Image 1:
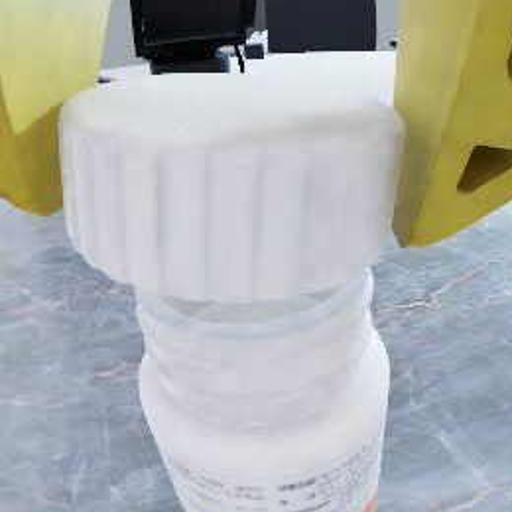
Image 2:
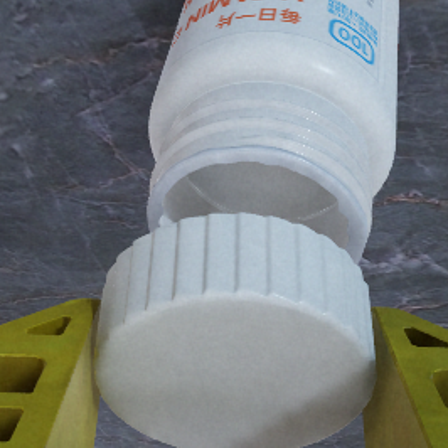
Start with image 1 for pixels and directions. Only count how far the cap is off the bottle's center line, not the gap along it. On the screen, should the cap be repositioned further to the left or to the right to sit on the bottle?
It should be repositioned further to the right.
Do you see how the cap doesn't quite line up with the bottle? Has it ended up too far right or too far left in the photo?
It's ended up too far left.
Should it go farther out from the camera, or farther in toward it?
Farther out from the camera, 5.4 mm.
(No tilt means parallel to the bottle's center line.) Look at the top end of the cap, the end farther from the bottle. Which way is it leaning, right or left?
Right
